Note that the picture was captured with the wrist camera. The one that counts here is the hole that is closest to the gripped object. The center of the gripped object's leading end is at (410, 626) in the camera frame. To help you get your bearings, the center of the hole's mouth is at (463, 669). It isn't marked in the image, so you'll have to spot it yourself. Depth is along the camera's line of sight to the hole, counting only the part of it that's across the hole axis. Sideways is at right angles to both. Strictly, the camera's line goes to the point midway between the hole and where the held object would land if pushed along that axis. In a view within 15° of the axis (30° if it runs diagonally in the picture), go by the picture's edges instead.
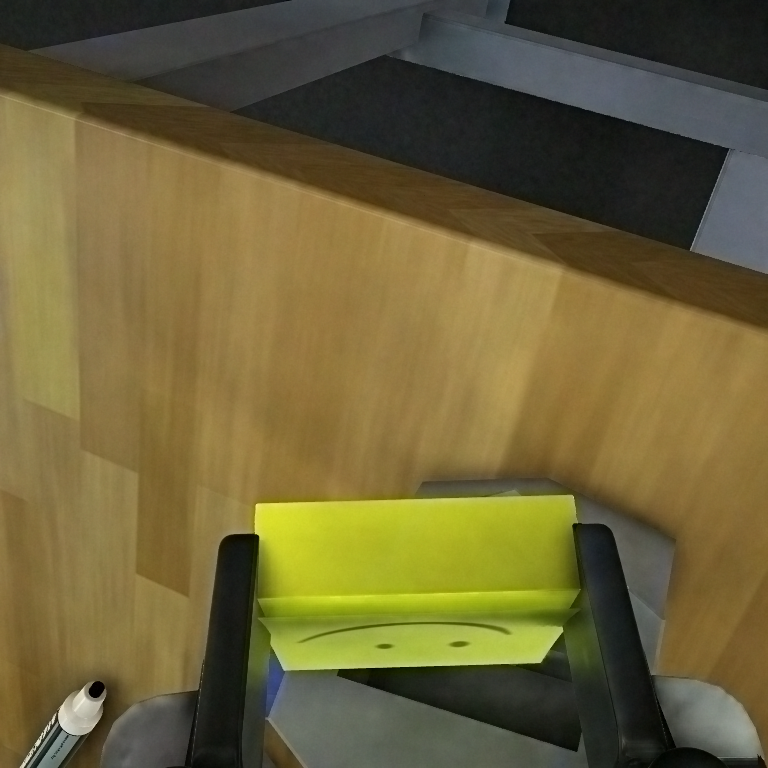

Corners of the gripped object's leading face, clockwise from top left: (286, 592), (531, 585), (540, 662), (283, 670)
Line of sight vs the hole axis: 15°
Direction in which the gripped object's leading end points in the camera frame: [0.01, 0.50, 0.86]
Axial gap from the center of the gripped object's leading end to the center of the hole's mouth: 19 mm
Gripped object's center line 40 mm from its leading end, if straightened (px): (370, 558)
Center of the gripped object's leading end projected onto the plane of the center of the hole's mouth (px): (424, 651)
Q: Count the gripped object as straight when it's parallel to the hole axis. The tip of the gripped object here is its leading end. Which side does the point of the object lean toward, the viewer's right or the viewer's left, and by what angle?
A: The viewer's left, 9°
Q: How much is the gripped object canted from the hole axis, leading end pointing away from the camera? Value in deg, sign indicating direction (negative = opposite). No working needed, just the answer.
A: 6
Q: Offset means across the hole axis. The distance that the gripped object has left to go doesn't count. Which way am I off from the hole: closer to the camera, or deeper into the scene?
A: Deeper into the scene.
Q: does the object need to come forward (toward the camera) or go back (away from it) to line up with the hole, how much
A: forward, 8 mm
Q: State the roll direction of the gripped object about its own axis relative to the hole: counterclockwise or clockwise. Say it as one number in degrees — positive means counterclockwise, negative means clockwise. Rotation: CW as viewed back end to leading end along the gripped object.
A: 20
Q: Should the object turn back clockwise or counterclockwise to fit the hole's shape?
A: clockwise
